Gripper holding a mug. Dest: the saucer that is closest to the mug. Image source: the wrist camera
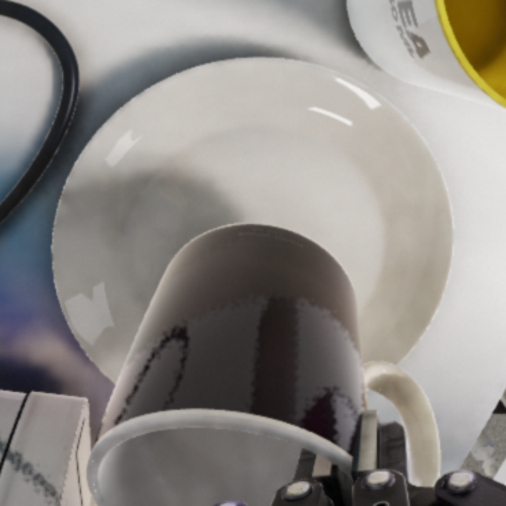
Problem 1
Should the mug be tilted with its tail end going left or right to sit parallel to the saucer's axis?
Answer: right

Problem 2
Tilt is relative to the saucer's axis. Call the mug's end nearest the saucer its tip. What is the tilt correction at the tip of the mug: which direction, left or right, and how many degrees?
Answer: Left, 11.8°

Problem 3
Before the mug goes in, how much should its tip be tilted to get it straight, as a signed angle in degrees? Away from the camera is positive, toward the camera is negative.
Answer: +5.5°

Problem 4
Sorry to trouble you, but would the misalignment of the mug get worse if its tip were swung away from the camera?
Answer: No

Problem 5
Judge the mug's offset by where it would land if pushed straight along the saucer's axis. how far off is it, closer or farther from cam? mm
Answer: farther, 10 mm

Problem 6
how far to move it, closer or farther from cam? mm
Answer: closer, 10 mm

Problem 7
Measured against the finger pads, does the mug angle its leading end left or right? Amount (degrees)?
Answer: left, 0.5 degrees
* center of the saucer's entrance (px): (258, 274)
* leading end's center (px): (257, 307)
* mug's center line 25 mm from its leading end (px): (251, 344)
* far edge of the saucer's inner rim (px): (285, 422)
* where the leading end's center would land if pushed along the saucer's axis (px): (255, 294)
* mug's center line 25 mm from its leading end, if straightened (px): (263, 338)
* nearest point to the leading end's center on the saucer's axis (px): (260, 286)
